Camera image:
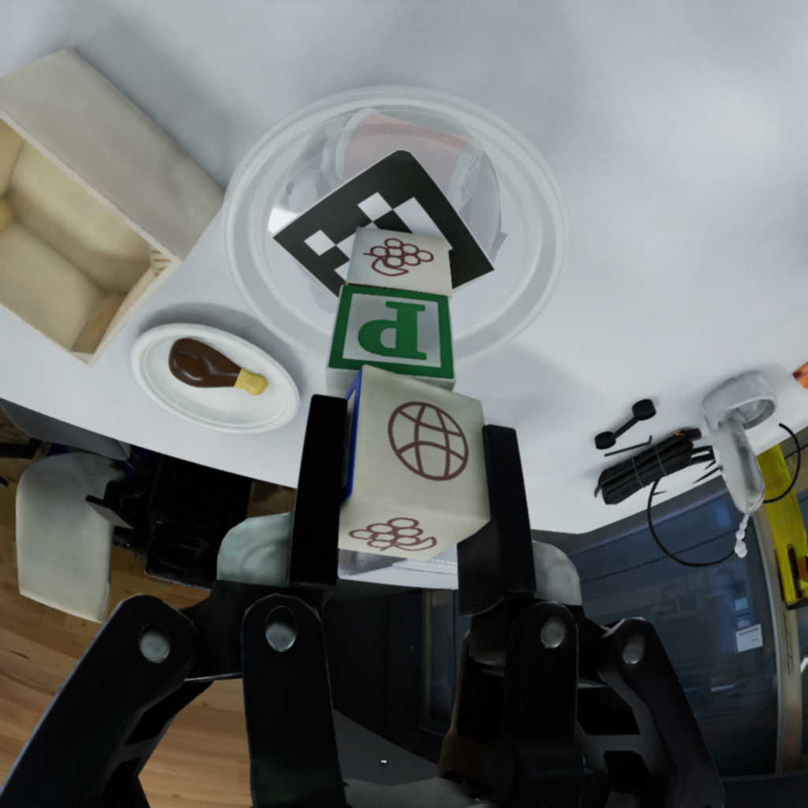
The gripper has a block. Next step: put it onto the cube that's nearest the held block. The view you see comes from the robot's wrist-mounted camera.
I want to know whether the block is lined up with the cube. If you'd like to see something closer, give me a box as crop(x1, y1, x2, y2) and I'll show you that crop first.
crop(180, 300, 510, 630)
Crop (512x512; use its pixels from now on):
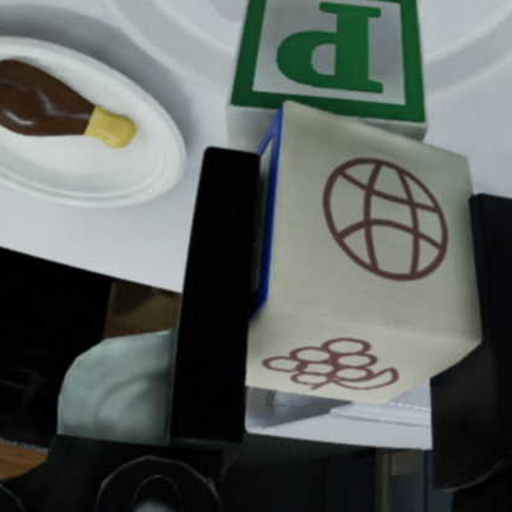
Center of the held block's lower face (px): [339, 184]
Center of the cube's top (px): [319, 171]
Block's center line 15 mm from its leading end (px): [338, 269]
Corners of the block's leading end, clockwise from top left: [283, 96], [471, 155], [379, 248], [222, 209]
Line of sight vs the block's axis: 53.8 deg
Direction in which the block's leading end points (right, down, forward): [0.00, -0.78, 0.62]
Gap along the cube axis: 3.3 mm
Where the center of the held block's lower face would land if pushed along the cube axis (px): [340, 166]
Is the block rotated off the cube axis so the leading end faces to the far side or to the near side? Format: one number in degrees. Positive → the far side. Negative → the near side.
5.0
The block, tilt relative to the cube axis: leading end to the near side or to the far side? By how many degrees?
Far side, 5.0 deg
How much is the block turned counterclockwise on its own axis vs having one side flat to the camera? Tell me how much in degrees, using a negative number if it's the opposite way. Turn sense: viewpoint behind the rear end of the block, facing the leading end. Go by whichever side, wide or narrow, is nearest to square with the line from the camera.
-24.1
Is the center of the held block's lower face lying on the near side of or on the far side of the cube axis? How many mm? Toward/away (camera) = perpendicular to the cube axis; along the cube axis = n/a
Near side, 1.9 mm
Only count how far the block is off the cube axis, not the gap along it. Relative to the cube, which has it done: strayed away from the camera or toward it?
toward
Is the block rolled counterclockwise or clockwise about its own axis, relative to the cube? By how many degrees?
Clockwise, 17.9 deg
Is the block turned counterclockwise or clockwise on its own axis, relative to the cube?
Clockwise
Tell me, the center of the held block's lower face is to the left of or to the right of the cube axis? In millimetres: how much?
Right, 3.2 mm
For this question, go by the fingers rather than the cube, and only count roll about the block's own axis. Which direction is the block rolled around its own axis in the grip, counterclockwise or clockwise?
Clockwise
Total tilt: 5.1 deg
